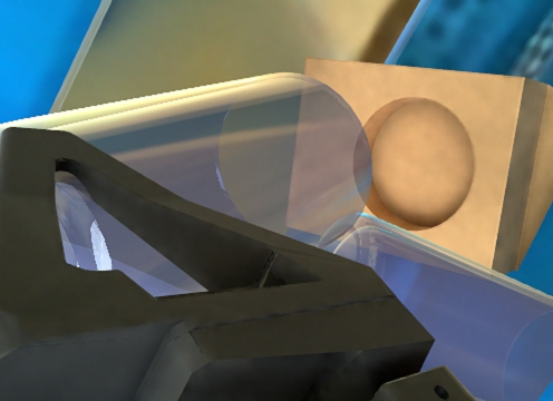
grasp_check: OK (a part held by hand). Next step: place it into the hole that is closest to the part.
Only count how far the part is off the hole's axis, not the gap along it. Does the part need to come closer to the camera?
No.
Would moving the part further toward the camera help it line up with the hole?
No
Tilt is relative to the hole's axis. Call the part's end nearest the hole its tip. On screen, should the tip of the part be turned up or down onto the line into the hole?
down
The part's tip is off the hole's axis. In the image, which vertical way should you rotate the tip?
Down
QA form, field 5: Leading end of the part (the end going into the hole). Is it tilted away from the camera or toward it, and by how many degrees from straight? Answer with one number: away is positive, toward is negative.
7°
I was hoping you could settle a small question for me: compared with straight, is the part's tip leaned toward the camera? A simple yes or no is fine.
No
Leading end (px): [290, 163]
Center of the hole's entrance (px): [410, 164]
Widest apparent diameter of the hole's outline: 134 px
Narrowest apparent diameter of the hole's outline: 121 px
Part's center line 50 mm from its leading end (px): [215, 192]
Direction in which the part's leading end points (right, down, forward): [0.45, -0.24, 0.86]
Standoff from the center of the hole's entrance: 130.0 mm
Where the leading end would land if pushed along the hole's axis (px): [432, 159]
